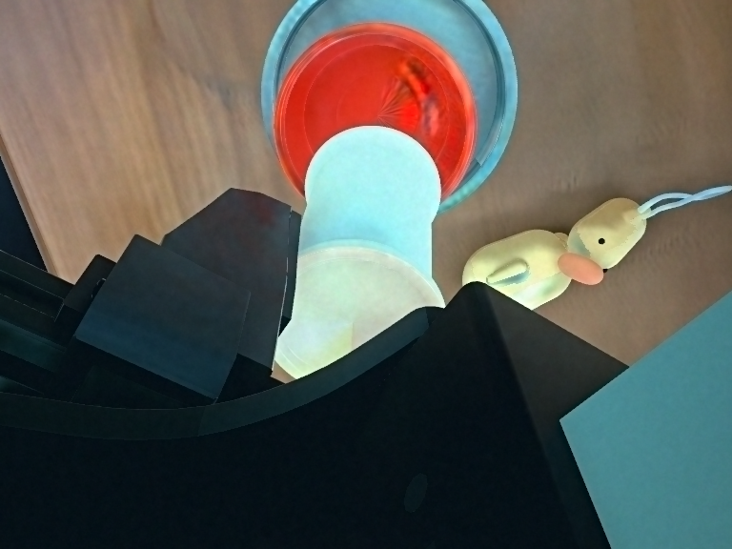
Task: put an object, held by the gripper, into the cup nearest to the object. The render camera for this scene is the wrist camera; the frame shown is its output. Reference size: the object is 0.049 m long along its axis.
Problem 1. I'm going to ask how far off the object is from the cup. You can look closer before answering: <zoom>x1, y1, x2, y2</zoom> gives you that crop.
<zoom>100, 0, 540, 440</zoom>
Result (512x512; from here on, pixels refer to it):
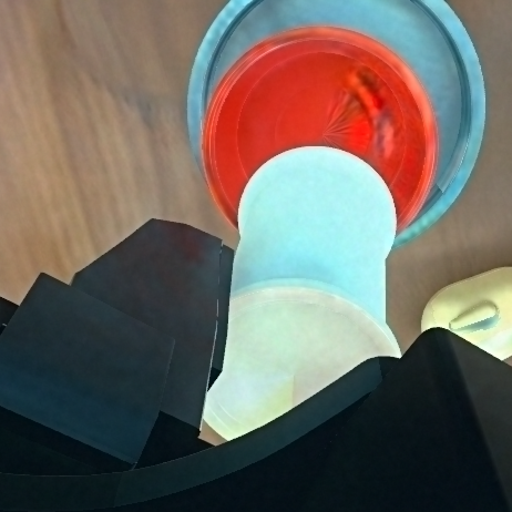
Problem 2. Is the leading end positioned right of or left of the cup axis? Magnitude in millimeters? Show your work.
Leading end at (317, 220), cup at (319, 153)
Gap along the axis ≈ 14.7 mm
Pushed straight in, it lands at (319, 202)
Its miss has a component of 0.1 px left
Scale that way ≈ 4.94 px/mm
Offset = 0.1 / 4.94 = 0.0 mm
So: 0.0 mm
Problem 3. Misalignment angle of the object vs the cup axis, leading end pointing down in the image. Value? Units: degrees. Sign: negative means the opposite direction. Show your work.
Leading end at (317, 220)
30 mm back along its center line: (304, 305)
If it were straight, that would be at (312, 270)
The difference has a component of 36.9 px down in the image
At about 6.23 px/mm, that's 36.9 / 6.23 = 5.9 mm
Its back end leans asin(5.9 / 30) = 11° that way, so its leading end points up in the image
So: -11
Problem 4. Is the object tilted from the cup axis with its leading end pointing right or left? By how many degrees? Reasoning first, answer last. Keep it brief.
Leading end at (317, 220)
30 mm back along its center line: (304, 305)
If it were straight, that would be at (312, 270)
The difference has a component of 8.0 px left
At about 6.6 px/mm, that's 8.0 / 6.6 = 1.2 mm
Its back end leans asin(1.2 / 30) = 2° that way, so its leading end points right
So: Right, 2°
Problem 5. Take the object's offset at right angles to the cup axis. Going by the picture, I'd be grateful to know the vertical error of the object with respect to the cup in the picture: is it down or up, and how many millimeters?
Down, 9.9 mm
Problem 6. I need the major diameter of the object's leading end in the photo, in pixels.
157 px
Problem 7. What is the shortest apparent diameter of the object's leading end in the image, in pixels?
141 px
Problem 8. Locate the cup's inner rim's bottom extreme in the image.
(318, 256)
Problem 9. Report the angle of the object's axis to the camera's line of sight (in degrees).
26°
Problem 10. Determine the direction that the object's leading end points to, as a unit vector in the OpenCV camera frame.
[0.07, -0.55, 0.83]
